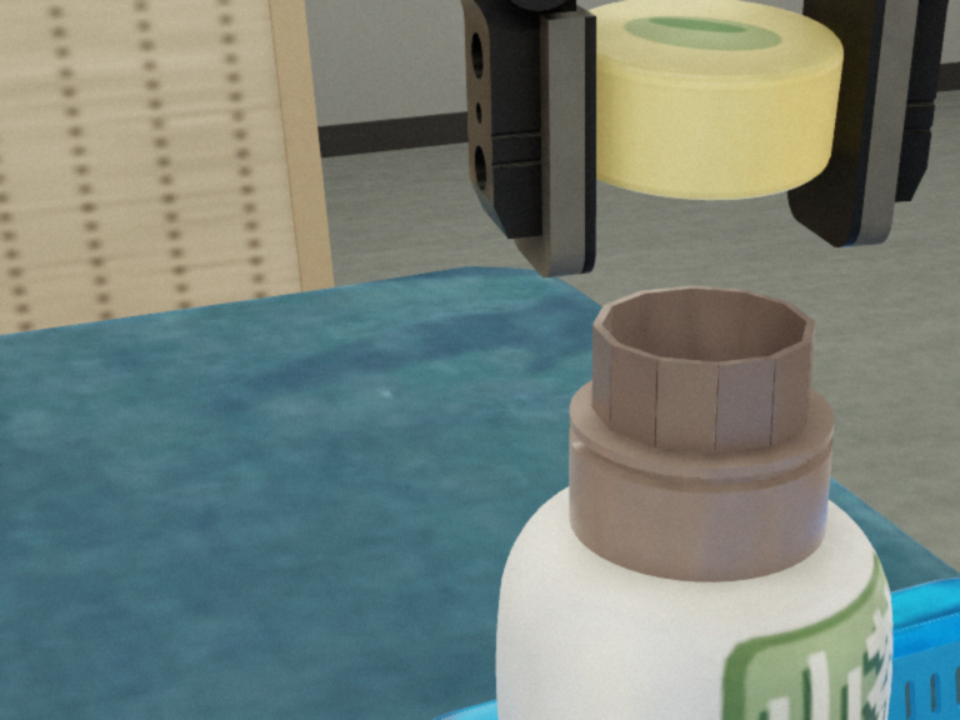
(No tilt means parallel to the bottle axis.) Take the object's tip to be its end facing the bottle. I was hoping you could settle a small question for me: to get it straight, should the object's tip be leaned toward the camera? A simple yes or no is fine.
Yes

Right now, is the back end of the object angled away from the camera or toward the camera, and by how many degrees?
Toward the camera, 5.9 degrees

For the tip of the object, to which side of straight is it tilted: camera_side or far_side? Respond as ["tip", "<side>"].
["tip", "far_side"]

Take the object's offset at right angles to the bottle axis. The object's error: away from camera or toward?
Toward the camera.

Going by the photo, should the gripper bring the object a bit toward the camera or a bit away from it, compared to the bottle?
A bit away from the camera, 1.3 mm.

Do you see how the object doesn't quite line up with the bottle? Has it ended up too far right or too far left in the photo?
It's ended up too far left.

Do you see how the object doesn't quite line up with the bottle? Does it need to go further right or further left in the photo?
It needs to go further right.

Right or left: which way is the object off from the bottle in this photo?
It's off to the left.

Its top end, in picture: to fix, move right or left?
left

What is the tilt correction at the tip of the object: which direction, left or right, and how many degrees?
Right, 2.7°
